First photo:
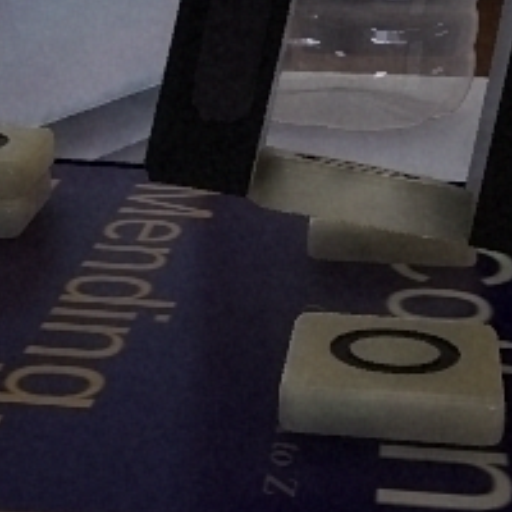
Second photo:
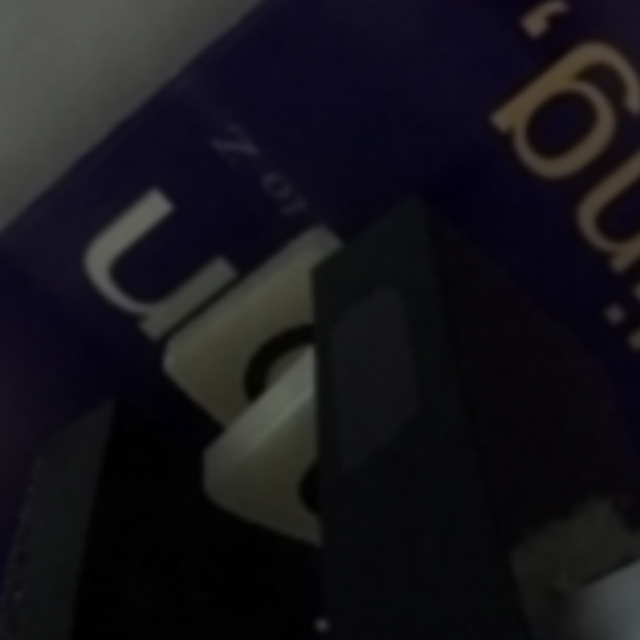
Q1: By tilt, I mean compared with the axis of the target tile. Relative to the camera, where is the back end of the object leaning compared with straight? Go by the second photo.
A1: Away from the camera
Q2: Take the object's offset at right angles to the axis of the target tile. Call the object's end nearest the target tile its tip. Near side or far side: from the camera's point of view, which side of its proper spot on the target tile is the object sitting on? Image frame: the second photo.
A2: Near side
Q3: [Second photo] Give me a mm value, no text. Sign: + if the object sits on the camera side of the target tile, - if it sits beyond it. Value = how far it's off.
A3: 1.8
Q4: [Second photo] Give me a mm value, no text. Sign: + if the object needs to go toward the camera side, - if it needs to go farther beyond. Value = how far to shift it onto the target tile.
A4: -1.8
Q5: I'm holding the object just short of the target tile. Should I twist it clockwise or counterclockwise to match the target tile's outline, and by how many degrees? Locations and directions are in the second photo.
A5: Clockwise, 13 degrees.
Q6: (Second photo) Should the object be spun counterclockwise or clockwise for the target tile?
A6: Clockwise
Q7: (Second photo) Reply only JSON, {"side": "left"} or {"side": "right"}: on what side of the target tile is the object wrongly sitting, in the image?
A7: {"side": "right"}
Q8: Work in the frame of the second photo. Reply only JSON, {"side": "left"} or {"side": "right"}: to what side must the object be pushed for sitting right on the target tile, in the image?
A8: {"side": "left"}
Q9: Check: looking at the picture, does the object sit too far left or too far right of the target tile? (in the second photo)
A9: Too far right
